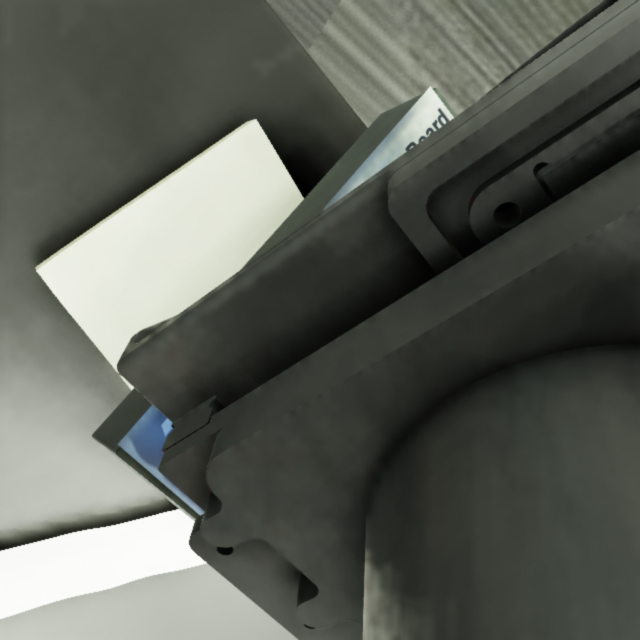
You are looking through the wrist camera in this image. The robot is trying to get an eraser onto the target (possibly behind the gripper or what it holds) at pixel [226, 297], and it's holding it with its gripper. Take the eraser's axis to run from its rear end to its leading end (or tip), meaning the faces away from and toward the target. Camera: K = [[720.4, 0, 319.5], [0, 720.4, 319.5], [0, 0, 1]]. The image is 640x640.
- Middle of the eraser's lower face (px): (315,322)
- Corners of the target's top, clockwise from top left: (33,269), (256,116), (378,319), (196,476)
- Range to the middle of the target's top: 22.3 cm
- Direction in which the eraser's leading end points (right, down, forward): [-0.49, 0.04, 0.87]
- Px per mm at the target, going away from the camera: 3.1
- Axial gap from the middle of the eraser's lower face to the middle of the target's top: 24.5 mm
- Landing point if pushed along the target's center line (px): (280,315)

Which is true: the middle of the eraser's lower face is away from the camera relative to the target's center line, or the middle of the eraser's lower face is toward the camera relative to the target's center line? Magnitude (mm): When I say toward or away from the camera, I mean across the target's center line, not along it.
19.1 mm away

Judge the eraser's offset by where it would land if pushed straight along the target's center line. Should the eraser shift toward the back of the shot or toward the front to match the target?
Toward the front

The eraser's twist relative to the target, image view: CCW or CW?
CCW

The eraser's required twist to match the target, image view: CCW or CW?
CW

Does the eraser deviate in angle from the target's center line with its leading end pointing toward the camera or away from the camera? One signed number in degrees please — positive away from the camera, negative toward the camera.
0

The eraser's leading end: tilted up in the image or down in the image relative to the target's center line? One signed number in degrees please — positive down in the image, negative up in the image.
8

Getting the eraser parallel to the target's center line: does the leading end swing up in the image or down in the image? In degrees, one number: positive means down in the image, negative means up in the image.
-8

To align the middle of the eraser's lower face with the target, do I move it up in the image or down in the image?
Up

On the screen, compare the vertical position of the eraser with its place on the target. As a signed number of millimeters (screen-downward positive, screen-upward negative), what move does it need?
-2.0 mm
